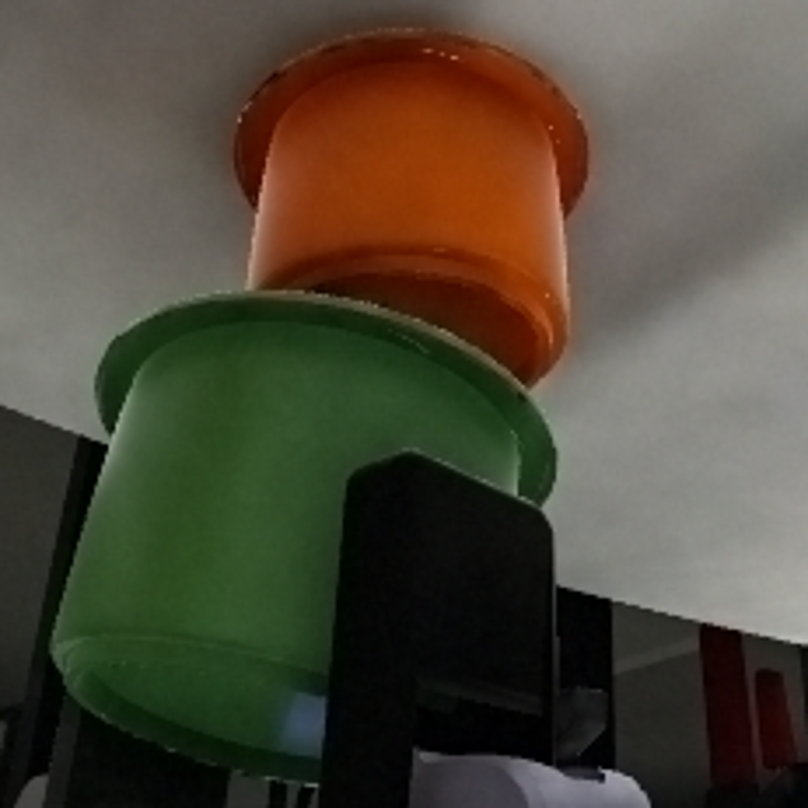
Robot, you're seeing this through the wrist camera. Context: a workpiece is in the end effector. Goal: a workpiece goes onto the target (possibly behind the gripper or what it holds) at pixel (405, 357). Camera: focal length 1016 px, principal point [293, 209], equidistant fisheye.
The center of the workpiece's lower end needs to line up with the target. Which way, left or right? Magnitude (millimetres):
right, 9.3 mm
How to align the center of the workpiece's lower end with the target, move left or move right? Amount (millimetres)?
right, 9.3 mm
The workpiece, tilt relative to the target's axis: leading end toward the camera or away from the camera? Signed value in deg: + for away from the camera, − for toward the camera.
5
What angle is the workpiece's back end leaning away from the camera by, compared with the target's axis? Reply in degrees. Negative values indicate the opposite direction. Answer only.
-5
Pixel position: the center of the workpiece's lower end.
[323, 437]
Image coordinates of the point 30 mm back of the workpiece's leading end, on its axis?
[266, 674]
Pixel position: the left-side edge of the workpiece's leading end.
[103, 397]
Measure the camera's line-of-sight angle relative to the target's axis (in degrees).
58°
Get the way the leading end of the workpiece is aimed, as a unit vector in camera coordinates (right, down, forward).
[0.21, -0.70, 0.69]
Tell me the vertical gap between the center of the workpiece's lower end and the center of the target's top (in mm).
12.2 mm
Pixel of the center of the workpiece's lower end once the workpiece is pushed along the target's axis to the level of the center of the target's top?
[331, 350]
